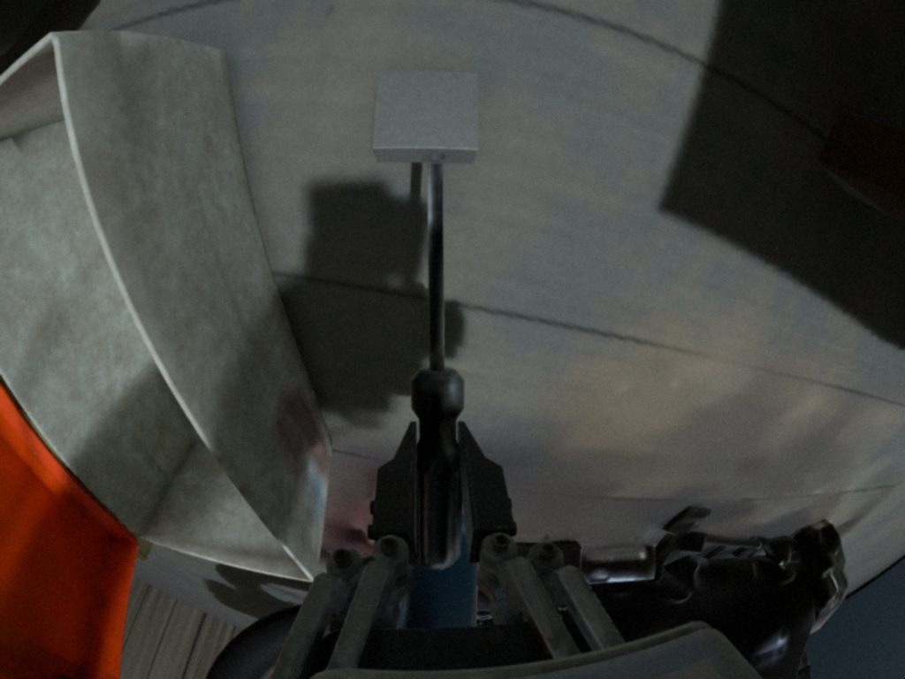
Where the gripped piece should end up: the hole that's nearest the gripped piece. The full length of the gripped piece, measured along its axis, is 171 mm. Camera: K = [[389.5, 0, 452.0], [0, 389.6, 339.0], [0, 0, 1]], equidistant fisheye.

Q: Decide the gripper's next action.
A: Tilt the gripped piece's back end 4° closer to the camera, pivoting on its leading end. Move the gripped piece 2.1 mm closer to the camera. Then push it straight in.
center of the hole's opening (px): [436, 156]
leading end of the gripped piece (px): [435, 163]
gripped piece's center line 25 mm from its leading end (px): [434, 226]
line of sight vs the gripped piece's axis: 73°
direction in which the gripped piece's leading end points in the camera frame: [0.01, -0.99, -0.15]
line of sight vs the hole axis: 68°
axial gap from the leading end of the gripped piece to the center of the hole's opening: 2.0 mm
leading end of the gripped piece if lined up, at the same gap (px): [435, 161]
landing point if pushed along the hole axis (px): [435, 158]
